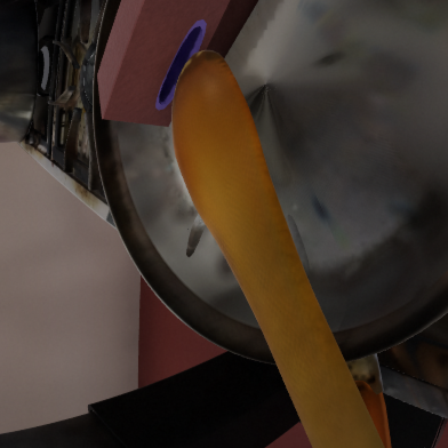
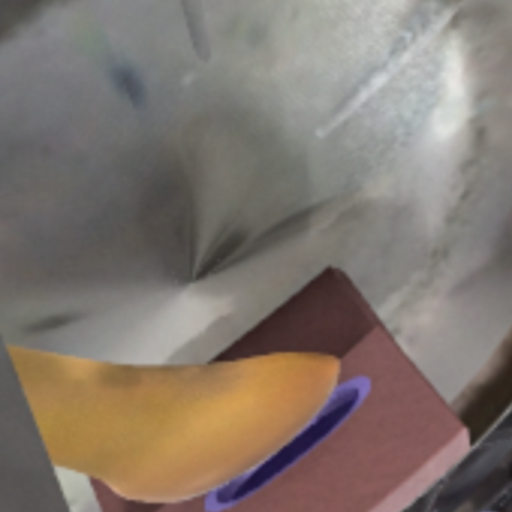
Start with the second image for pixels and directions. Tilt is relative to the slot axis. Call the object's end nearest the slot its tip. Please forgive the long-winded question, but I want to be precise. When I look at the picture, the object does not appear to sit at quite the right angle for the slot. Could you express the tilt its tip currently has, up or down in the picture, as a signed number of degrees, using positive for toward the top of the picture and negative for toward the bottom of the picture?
+7°
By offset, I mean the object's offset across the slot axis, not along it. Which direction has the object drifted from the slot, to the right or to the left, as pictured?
It has drifted to the right.
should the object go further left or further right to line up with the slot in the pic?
further left
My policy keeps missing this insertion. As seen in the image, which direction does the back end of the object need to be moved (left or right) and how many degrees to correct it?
Right, 4 degrees
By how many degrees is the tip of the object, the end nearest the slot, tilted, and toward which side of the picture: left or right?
4° to the right
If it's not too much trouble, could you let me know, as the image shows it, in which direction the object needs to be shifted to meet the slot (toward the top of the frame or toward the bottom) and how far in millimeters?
Toward the bottom of the frame, 1.5 mm
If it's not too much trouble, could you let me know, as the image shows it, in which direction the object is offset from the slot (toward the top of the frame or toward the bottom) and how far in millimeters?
Toward the top of the frame, 1.5 mm
